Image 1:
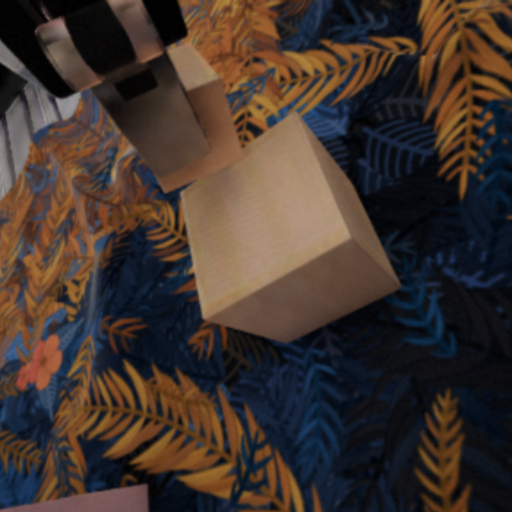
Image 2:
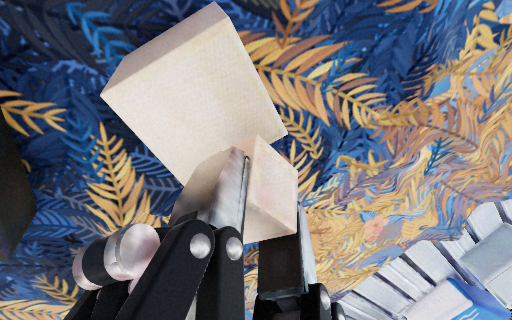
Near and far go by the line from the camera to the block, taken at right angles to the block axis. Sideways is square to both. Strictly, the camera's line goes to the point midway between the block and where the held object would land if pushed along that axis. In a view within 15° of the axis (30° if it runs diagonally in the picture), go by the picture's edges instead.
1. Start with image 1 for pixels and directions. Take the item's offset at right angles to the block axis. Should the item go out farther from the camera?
No
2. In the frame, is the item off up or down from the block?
up
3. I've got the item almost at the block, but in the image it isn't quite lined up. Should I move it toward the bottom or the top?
bottom
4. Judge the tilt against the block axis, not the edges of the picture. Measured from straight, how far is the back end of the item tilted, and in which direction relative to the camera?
4°, toward the camera
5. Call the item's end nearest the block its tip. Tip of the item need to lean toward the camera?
Yes
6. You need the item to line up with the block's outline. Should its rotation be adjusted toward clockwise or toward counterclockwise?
It should be adjusted toward clockwise.
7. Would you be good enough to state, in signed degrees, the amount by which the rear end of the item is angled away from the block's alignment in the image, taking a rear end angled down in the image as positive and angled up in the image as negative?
-25°
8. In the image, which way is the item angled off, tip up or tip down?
Tip down
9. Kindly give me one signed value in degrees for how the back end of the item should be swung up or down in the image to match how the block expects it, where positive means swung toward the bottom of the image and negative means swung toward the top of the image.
+25°
